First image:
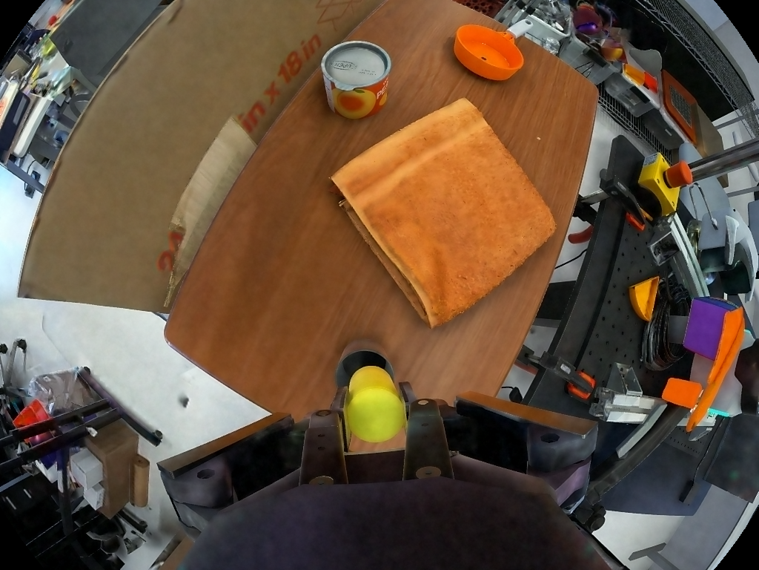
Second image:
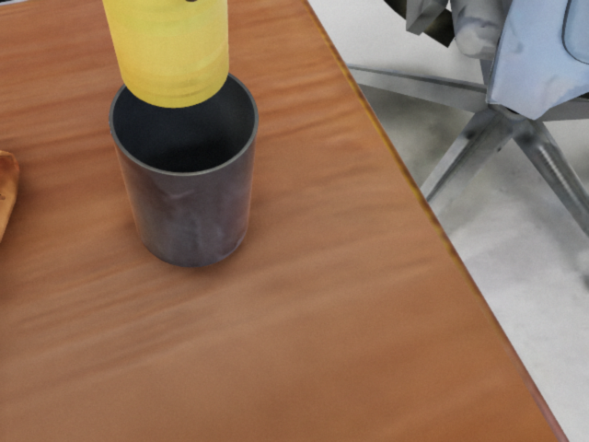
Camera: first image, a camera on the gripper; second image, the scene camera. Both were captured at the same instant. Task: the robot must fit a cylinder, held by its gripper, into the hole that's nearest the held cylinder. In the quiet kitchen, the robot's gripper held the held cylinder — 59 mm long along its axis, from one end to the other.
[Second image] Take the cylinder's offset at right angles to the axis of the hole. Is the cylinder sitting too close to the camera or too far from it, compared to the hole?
Too far
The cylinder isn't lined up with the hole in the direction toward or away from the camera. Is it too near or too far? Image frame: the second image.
Too far
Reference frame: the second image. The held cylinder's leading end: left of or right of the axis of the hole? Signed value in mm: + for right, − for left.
-2
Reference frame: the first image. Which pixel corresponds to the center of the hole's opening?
(364, 378)
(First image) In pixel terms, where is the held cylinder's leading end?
(371, 386)
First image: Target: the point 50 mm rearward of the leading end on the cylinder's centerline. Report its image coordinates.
(374, 410)
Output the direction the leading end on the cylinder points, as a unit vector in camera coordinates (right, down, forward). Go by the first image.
[-0.07, 0.07, 1.00]
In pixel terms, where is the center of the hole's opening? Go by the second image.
(184, 114)
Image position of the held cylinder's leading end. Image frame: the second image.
(175, 66)
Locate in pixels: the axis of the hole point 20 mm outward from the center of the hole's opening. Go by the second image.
(181, 66)
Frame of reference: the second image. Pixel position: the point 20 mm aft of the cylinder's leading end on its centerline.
(167, 9)
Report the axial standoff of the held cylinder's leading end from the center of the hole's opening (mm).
15 mm
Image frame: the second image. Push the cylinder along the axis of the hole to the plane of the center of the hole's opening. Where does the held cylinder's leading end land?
(178, 103)
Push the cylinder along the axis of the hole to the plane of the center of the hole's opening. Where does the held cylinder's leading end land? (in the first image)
(370, 380)
